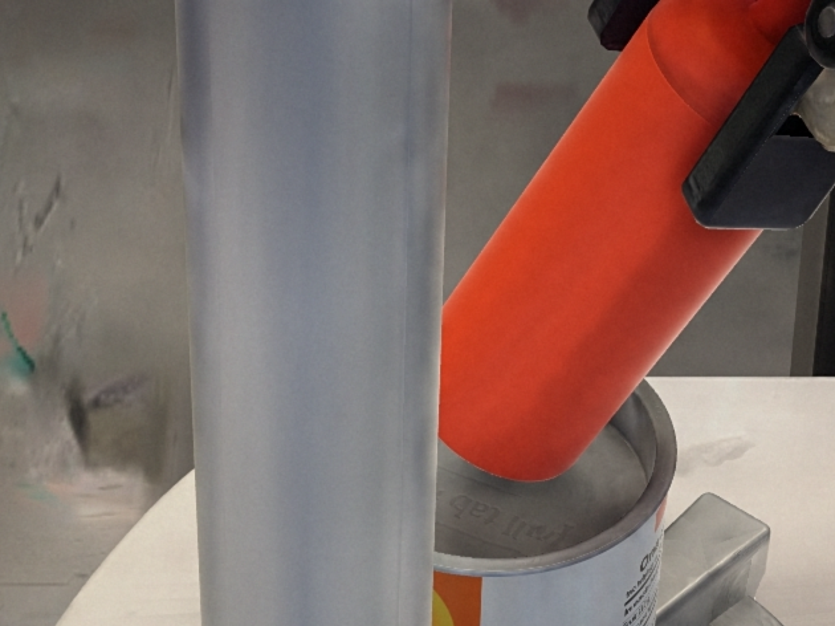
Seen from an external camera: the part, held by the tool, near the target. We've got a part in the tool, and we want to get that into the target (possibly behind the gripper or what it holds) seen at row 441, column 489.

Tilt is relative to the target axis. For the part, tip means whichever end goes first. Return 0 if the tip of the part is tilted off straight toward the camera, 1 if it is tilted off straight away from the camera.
1
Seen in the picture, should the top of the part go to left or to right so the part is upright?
left
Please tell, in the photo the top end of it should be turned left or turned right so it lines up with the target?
left
